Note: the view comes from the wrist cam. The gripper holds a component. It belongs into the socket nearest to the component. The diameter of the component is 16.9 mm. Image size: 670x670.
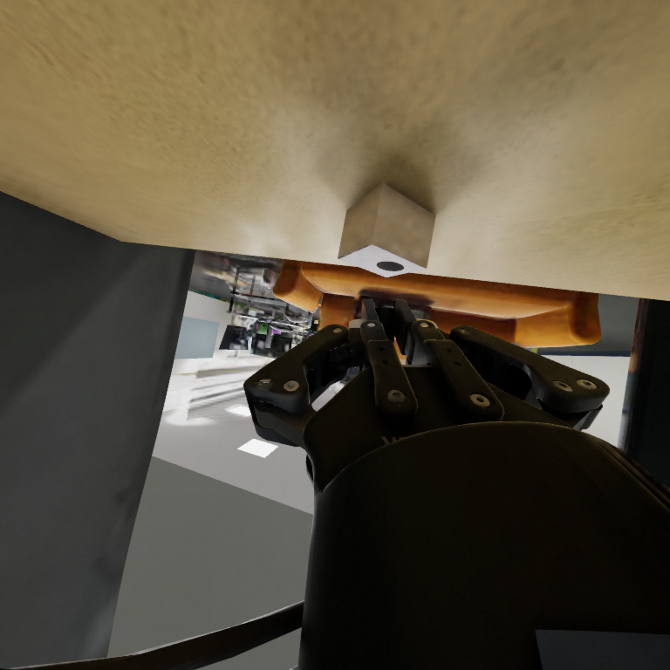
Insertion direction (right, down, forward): [0.18, -0.98, 0.03]
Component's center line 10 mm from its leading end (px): (382, 323)
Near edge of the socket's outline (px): (390, 261)
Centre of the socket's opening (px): (390, 266)

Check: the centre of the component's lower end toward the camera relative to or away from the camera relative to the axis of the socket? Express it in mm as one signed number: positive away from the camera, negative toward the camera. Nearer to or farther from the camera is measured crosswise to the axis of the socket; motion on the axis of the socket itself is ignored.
0.0

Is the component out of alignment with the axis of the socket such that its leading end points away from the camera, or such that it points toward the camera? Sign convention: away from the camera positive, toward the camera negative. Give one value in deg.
2

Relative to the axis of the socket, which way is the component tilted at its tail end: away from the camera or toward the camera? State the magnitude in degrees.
Toward, 2°
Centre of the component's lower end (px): (382, 309)
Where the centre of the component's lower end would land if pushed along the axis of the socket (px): (390, 266)
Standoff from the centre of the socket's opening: 31.2 mm

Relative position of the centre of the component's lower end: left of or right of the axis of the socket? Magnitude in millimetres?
Right, 0.4 mm
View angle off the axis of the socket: 71°
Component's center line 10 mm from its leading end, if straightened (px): (380, 323)
